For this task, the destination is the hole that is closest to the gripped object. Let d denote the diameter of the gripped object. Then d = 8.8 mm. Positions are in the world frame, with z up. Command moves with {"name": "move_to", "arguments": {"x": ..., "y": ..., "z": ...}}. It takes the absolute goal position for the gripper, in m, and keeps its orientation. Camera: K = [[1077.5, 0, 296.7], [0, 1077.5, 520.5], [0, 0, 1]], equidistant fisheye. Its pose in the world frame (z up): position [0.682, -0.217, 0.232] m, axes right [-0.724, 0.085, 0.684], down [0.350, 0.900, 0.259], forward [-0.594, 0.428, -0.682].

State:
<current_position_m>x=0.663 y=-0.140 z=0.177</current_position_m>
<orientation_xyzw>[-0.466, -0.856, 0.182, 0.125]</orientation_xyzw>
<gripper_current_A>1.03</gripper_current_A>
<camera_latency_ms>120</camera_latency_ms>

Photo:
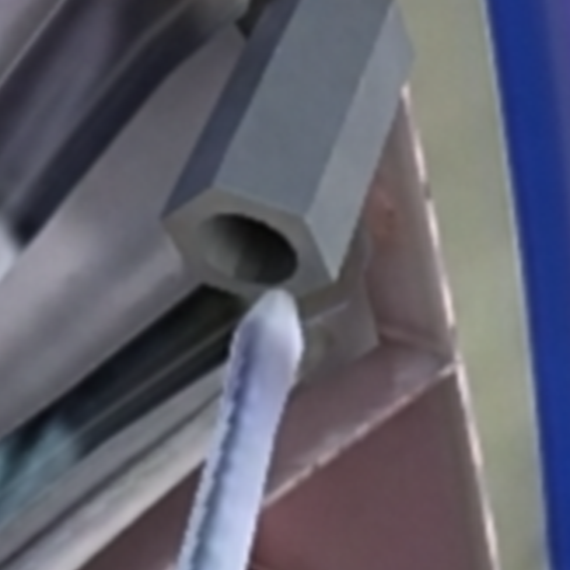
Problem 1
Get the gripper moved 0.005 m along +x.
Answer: {"name": "move_to", "arguments": {"x": 0.668, "y": -0.140, "z": 0.177}}
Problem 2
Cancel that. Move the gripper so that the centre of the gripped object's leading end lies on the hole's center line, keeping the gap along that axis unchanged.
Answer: {"name": "move_to", "arguments": {"x": 0.668, "y": -0.145, "z": 0.175}}
